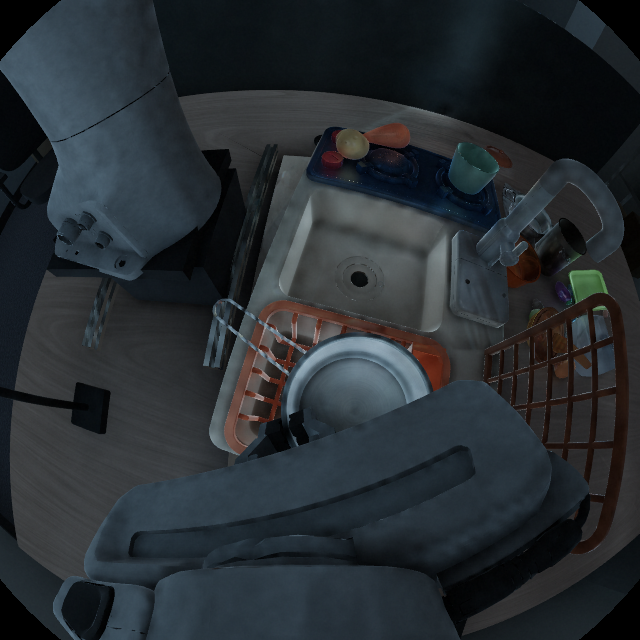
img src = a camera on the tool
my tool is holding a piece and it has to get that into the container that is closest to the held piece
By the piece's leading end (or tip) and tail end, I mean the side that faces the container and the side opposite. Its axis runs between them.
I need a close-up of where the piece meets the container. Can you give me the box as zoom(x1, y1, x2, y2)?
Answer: zoom(160, 190, 530, 560)
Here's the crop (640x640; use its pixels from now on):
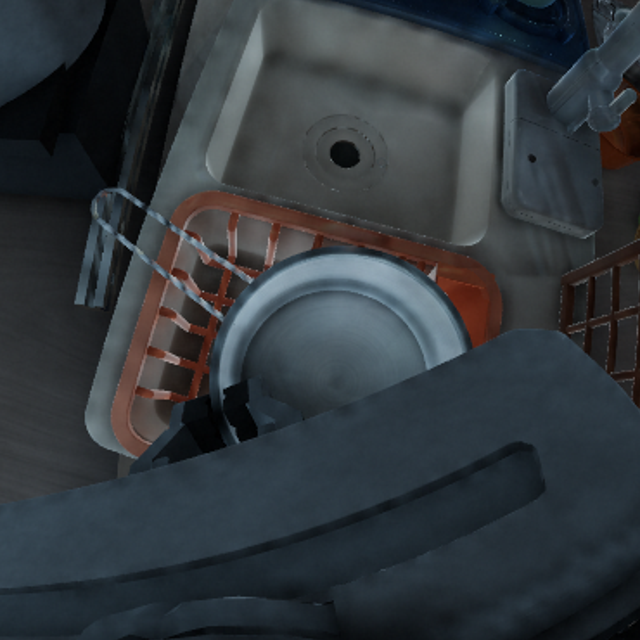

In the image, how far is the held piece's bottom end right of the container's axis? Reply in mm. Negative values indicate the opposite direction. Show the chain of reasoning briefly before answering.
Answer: Leading end at (336, 382), container at (322, 357)
Gap along the axis ≈ 6.7 mm
Pushed straight in, it lands at (333, 382)
Its miss has a component of 11.1 px right
Scale that way ≈ 2.34 px/mm
Offset = 11.1 / 2.34 = 4.7 mm
So: 4.7

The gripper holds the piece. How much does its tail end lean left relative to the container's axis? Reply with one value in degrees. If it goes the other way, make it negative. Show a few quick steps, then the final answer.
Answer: Leading end at (336, 382)
20 mm back along its center line: (345, 378)
If it were straight, that would be at (346, 381)
The difference has a component of 0.7 px left
At about 2.65 px/mm, that's 0.7 / 2.65 = 0.3 mm
Its tail end leans asin(0.3 / 20) = 1° that way, so its leading end points right
So: 1

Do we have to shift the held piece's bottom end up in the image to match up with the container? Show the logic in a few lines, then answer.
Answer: Leading end at (336, 382), container at (322, 357)
Gap along the axis ≈ 6.7 mm
Pushed straight in, it lands at (333, 382)
Its miss has a component of 25.1 px down in the image
Scale that way ≈ 2.33 px/mm
Offset = 25.1 / 2.33 = 10.8 mm
So: yes

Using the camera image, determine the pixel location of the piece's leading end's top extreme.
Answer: (333, 281)

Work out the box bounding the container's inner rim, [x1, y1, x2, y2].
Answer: [119, 197, 494, 509]

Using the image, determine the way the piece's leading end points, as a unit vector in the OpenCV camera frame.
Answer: [-0.04, 0.37, 0.93]

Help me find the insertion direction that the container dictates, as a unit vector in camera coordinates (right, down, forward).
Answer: [-0.05, 0.33, 0.94]

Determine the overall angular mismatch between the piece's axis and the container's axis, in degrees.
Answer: 3
